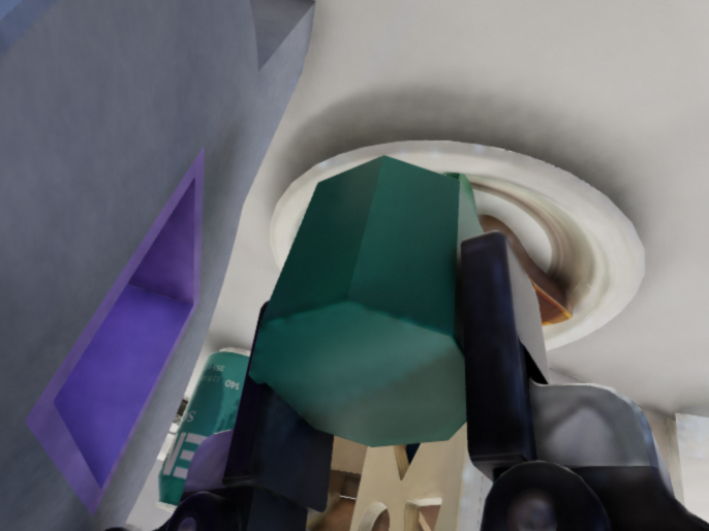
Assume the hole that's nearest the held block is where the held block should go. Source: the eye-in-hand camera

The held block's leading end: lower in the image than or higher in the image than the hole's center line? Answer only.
Higher

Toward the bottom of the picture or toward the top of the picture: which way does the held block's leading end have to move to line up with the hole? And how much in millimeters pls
19.1 mm down

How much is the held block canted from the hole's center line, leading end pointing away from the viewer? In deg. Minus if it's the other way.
1

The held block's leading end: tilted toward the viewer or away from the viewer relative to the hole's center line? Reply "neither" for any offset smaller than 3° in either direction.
neither

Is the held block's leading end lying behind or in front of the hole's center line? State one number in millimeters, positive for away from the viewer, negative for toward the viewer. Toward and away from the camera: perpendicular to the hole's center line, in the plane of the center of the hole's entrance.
10.3

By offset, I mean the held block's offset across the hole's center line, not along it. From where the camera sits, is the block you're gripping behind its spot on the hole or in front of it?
Behind

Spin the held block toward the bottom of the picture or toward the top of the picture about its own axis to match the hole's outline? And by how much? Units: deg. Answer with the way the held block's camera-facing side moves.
6° down
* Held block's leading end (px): [286, 270]
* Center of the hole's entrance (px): [146, 337]
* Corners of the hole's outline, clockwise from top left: [195, 176], [193, 305], [100, 489], [52, 401]
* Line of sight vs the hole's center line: 75°
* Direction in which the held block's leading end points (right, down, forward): [-0.95, -0.31, -0.02]
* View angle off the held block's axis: 86°
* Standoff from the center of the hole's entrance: 18.0 mm
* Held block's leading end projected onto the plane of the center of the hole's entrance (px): [196, 241]
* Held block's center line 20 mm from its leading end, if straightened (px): [384, 302]
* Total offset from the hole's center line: 21.7 mm
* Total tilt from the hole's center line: 1°
